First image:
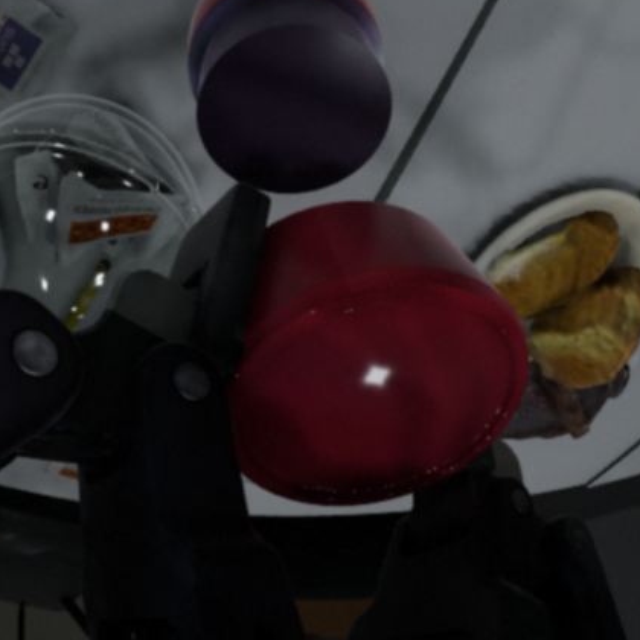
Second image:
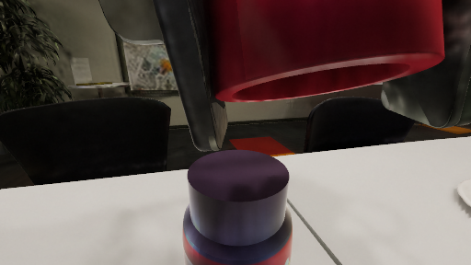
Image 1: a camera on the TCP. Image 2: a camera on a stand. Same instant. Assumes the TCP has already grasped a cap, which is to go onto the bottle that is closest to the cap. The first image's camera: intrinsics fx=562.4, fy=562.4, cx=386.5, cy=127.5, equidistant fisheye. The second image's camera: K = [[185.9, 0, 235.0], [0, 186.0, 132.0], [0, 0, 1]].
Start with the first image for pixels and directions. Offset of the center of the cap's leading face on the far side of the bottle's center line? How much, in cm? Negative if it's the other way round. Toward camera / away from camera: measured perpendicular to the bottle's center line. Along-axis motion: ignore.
2.53
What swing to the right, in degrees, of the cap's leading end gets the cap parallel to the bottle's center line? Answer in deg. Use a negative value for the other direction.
5
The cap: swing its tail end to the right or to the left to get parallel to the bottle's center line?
left
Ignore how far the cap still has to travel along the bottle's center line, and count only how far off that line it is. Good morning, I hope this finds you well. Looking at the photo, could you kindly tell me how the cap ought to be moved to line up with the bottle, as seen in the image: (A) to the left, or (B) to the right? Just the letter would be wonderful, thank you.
A
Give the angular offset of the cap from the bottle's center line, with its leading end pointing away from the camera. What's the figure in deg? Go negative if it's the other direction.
15
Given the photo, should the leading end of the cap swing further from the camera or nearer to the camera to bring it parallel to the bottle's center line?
nearer
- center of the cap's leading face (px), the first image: (343, 319)
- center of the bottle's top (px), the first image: (295, 116)
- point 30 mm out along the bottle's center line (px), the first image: (314, 208)
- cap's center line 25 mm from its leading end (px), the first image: (380, 406)
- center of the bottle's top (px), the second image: (238, 169)
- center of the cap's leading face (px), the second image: (308, 88)
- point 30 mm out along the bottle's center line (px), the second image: (239, 97)
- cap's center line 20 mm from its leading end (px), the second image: (301, 14)
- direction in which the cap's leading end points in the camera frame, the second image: [0.11, 0.99, 0.06]
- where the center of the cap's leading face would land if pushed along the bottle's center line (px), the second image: (294, 195)
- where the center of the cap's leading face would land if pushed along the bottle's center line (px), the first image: (317, 205)
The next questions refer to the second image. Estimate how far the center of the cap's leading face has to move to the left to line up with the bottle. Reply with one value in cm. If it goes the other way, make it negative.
2.13
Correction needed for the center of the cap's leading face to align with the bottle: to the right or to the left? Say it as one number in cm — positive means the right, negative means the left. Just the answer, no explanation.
-2.13
